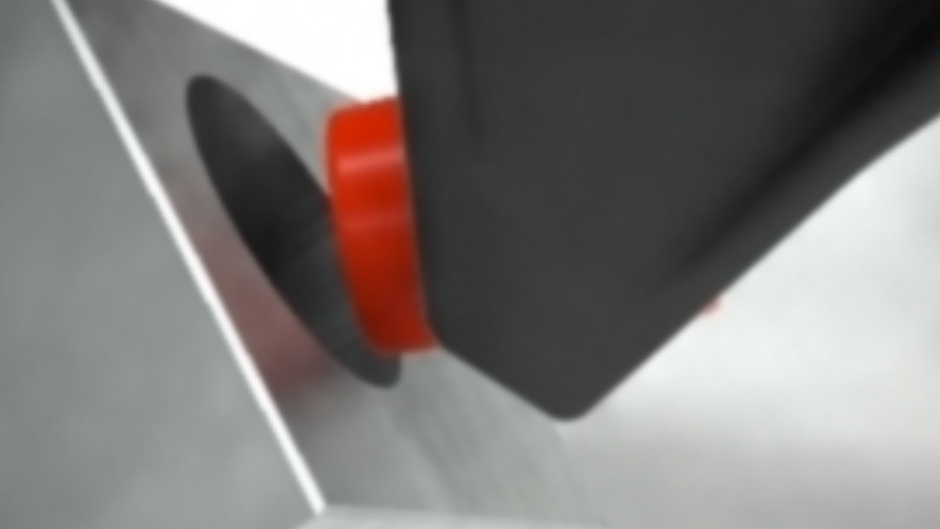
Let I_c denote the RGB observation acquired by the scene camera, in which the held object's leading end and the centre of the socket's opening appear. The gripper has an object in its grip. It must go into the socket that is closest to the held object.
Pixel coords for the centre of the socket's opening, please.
x=296, y=230
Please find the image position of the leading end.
x=356, y=233
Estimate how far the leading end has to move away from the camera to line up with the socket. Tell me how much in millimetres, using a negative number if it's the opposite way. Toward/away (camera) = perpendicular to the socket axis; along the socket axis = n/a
+1.1
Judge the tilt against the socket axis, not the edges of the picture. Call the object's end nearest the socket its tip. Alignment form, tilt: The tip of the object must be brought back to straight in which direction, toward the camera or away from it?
The tip must be brought back 4° away from the camera.
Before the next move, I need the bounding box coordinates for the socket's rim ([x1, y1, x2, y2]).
[186, 75, 401, 388]
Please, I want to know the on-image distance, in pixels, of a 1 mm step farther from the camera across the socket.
3.8
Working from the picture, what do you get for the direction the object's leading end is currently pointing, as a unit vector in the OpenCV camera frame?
[-0.98, 0.18, 0.11]
